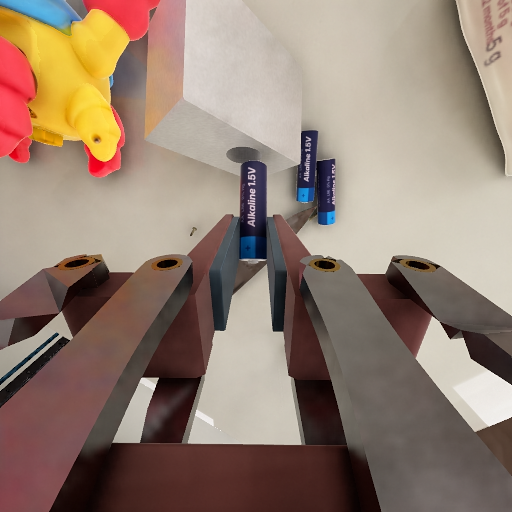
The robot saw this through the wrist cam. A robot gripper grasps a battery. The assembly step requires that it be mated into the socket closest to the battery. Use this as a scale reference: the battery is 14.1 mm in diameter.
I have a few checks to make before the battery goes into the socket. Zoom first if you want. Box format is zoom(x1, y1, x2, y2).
zoom(170, 90, 350, 270)
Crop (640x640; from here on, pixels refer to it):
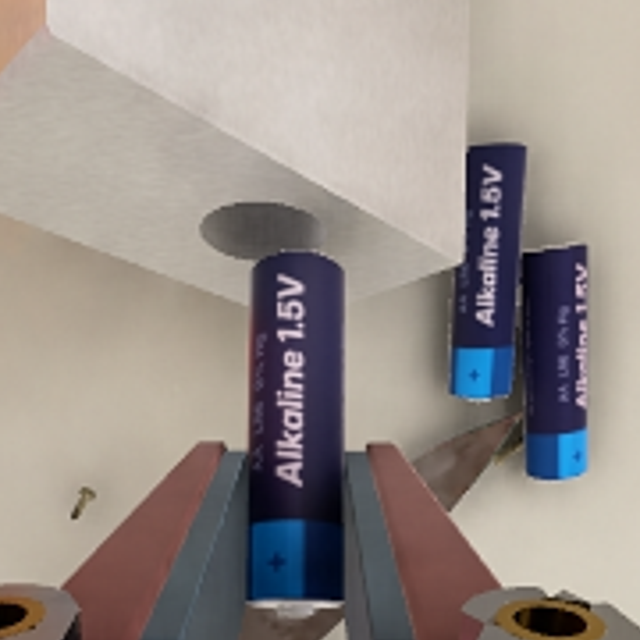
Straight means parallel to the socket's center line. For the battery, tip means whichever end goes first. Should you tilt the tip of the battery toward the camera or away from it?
toward
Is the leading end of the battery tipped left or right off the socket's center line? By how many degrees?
Left, 1 degree
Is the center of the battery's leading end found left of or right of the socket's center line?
Right
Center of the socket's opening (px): (263, 234)
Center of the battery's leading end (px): (297, 274)
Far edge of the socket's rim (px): (263, 262)
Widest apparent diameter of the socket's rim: 127 px
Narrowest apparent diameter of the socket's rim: 60 px
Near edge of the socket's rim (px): (262, 201)
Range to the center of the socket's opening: 12.6 cm
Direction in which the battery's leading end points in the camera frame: [0.01, -0.99, 0.12]
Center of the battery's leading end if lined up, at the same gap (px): (262, 272)
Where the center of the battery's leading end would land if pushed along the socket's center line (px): (298, 235)
